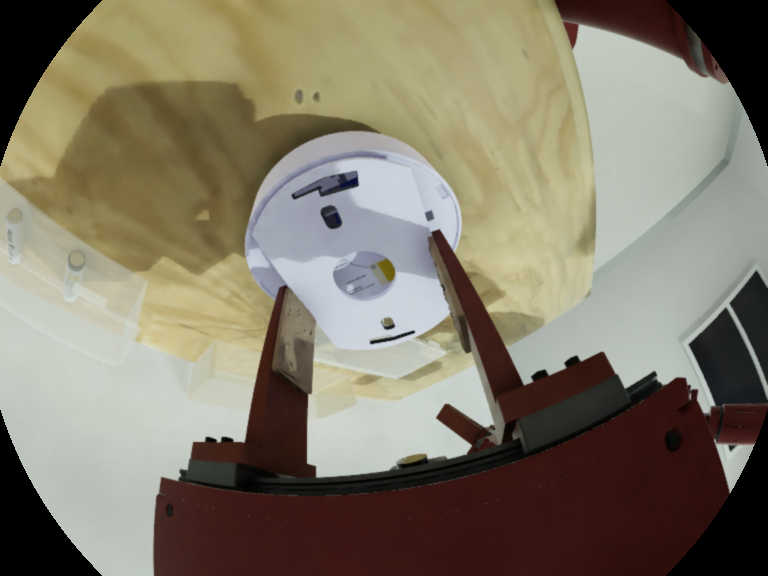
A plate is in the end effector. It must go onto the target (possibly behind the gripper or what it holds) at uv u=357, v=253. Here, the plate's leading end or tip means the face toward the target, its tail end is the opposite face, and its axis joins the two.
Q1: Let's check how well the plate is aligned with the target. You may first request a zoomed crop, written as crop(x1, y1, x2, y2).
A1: crop(190, 100, 530, 440)
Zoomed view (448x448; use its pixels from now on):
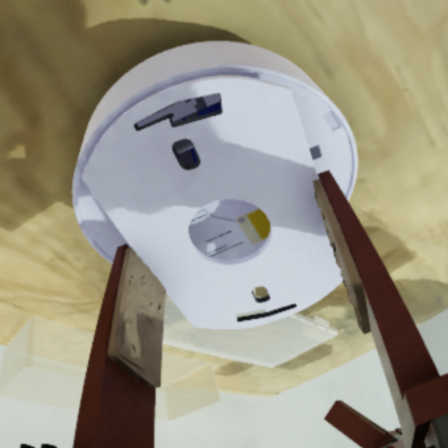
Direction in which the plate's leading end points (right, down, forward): [-0.08, -0.66, 0.75]
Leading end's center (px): (228,230)
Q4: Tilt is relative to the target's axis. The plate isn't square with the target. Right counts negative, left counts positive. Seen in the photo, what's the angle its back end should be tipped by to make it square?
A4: -7°
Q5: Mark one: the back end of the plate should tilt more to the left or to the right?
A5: right
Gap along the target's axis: 13.9 mm
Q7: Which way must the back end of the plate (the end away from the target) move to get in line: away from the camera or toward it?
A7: Away from the camera
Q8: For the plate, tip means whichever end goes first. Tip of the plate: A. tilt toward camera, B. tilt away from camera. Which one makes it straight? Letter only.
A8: A
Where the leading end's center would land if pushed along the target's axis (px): (220,200)
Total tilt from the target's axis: 13°
